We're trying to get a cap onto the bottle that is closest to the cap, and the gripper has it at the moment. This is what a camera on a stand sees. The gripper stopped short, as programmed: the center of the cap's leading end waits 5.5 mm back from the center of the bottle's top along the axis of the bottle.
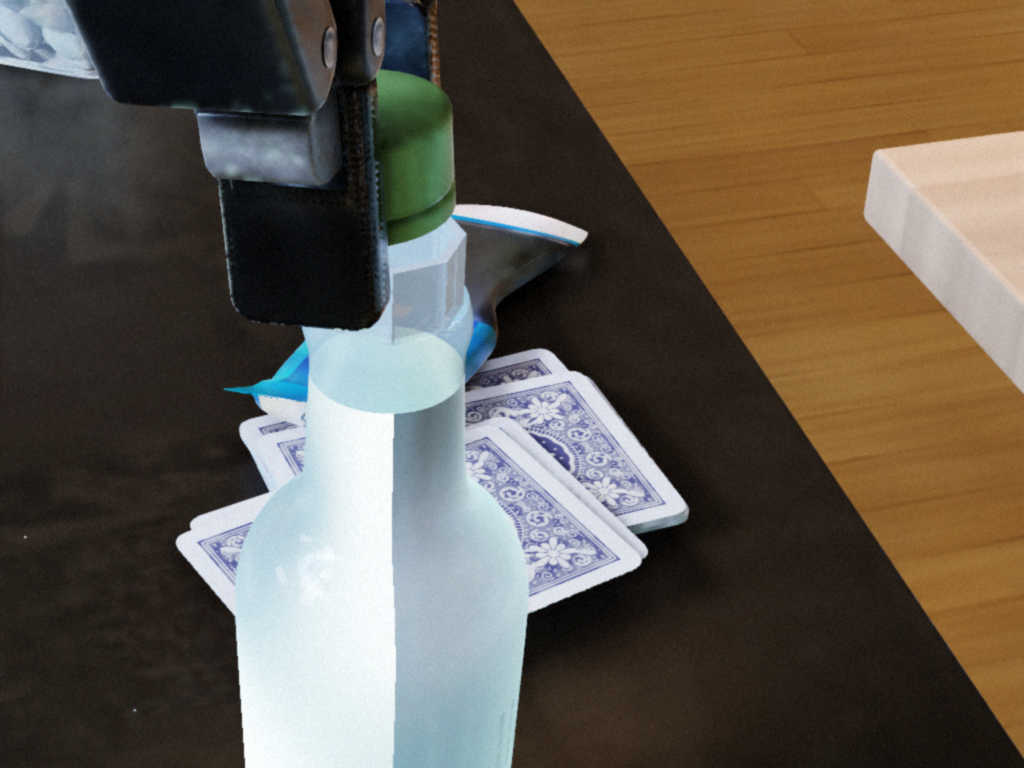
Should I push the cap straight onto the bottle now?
Not yet. Swing the cap's tail end 4° to the right and 4° toward the viewer, pivoting on its leading end. Move the cap 0.0043 m to the right and 0.0015 m away from the viewer. Then guide it straight on.

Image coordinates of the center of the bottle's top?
[390, 233]

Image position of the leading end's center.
[361, 205]

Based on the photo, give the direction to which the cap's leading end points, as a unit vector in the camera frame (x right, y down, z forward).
[0.02, 0.85, 0.52]

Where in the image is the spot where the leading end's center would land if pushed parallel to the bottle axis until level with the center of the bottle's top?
[361, 238]

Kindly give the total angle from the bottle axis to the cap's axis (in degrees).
5
